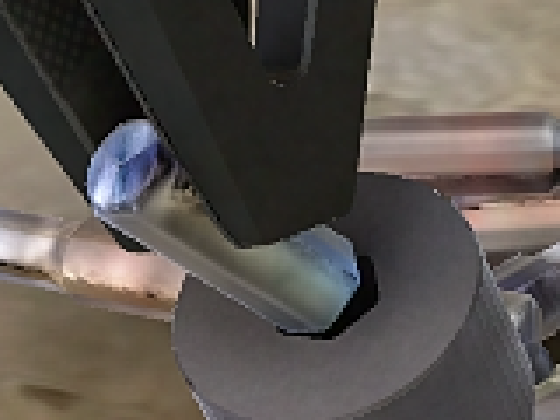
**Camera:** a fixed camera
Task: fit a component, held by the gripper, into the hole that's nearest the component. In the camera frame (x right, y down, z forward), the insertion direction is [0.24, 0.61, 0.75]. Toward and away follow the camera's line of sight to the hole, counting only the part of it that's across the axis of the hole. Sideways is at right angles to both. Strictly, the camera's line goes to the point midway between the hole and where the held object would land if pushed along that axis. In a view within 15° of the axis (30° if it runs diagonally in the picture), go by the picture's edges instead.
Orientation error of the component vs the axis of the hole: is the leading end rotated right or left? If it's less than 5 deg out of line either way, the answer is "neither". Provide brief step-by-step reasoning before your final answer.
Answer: Leading end at (322, 288)
20 mm back along its center line: (190, 206)
If it were straight, that would be at (261, 162)
The difference has a component of 82.7 px left
At about 10.32 px/mm, that's 82.7 / 10.32 = 8.0 mm
Its back end leans asin(8.0 / 20) = 24° that way, so its leading end points right
Answer: right
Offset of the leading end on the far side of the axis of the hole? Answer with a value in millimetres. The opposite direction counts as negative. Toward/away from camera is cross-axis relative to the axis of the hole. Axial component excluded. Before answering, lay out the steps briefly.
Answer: Leading end at (322, 288), hole at (324, 294)
Gap along the axis ≈ 1.9 mm
Pushed straight in, it lands at (328, 300)
Its miss has a component of 6.7 px towards the camera
Scale that way ≈ 7.28 px/mm
Offset = 6.7 / 7.28 = 0.9 mm
Answer: -0.9
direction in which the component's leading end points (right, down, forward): [0.59, 0.40, 0.70]
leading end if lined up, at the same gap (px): (319, 283)
